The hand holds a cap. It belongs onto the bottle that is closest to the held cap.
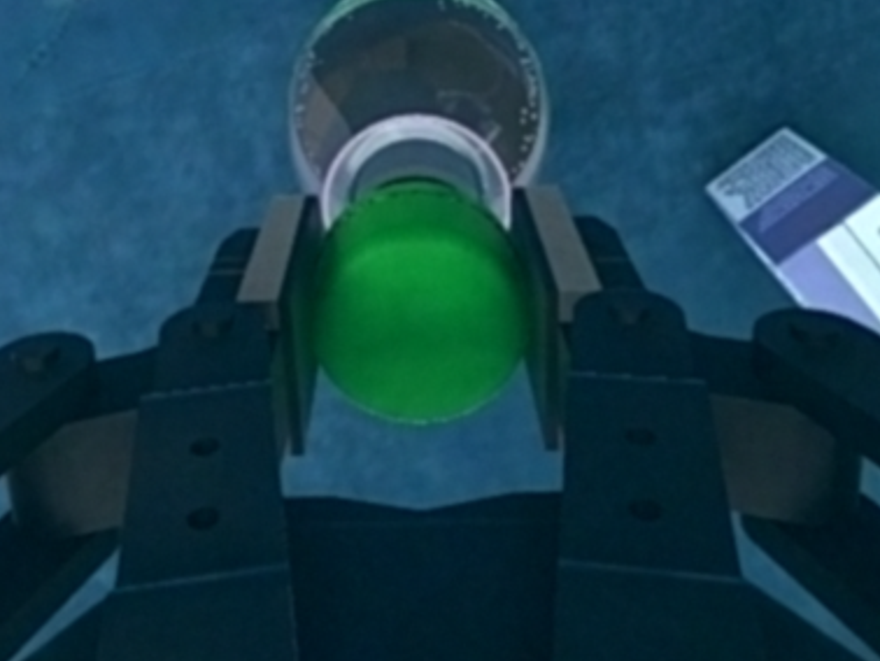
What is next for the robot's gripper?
Swing the cap's rear end 4 degrees towards the camera, pivoting on its leading end. Move the cap 2 mm towards the camera. Then slide it straight on.

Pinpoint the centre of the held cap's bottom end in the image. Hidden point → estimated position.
(416, 276)

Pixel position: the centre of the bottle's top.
(416, 240)

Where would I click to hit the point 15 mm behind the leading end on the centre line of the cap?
(419, 326)

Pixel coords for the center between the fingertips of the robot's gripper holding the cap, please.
(417, 266)

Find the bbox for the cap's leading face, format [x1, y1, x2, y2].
[315, 182, 519, 365]

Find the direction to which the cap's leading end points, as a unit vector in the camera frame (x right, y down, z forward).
[0.03, -0.32, 0.95]

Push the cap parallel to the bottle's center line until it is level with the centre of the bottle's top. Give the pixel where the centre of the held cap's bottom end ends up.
(416, 250)

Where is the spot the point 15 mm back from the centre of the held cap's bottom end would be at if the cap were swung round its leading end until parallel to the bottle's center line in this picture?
(416, 319)
